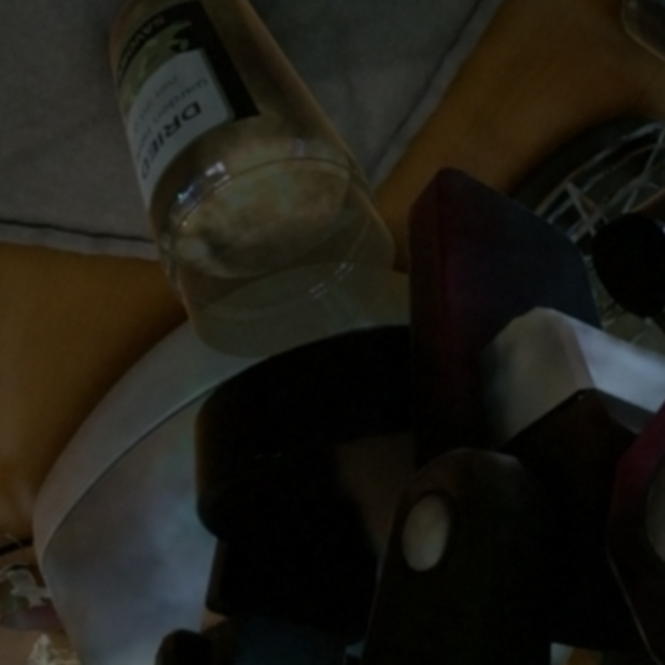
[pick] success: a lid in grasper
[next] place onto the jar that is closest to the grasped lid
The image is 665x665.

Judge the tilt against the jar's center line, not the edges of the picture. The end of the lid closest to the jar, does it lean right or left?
It leans right.
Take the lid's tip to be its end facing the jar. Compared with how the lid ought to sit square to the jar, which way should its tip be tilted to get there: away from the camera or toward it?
Toward it
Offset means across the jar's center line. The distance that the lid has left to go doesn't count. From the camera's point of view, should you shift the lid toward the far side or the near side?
The far side
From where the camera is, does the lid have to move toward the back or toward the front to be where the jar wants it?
back
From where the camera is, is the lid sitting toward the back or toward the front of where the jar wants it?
front
